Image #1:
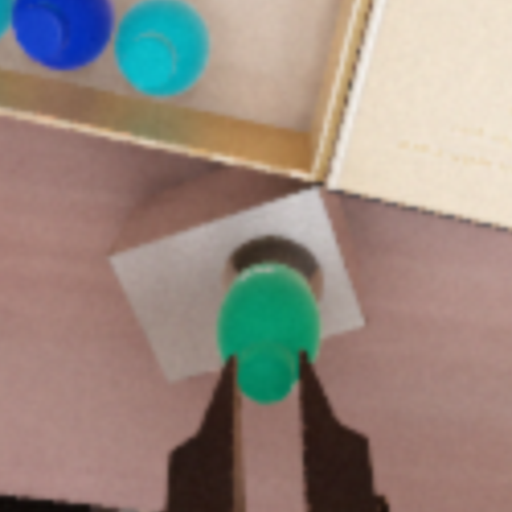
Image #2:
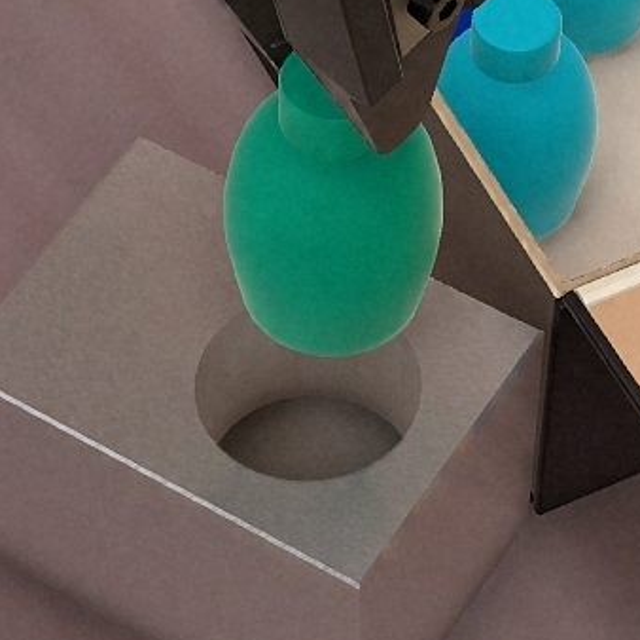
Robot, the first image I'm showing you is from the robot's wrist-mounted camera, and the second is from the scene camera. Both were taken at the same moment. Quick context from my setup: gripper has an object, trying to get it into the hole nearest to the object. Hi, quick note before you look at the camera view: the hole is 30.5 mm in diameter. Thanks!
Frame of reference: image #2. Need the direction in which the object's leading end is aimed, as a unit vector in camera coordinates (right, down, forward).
[0.03, 0.53, 0.85]
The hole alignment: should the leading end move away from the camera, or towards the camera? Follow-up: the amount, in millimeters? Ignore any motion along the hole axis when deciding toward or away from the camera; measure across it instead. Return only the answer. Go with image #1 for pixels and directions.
4 mm away
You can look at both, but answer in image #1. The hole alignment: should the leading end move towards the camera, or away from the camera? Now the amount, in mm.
4 mm away
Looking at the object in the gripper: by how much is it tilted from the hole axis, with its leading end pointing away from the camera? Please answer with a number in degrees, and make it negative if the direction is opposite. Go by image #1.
1
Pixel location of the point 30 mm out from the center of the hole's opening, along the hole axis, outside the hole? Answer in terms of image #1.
[266, 334]
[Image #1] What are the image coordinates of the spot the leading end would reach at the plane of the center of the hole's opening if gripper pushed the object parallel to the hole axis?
[273, 271]
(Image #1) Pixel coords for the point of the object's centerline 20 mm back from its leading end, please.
[268, 335]
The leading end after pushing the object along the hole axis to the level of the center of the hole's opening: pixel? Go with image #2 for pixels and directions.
[334, 371]
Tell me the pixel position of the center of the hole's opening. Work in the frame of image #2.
[307, 385]
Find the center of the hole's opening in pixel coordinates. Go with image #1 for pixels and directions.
[272, 283]
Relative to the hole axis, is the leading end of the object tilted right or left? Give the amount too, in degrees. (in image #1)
1° left
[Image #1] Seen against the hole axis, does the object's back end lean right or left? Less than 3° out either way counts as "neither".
neither
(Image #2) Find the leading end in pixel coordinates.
[331, 287]
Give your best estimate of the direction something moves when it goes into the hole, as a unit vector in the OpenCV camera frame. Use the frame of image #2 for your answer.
[0.05, 0.54, 0.84]
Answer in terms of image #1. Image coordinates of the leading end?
[270, 300]
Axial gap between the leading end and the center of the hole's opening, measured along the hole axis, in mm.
19 mm
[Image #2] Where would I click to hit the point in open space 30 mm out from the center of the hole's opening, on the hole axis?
[302, 247]
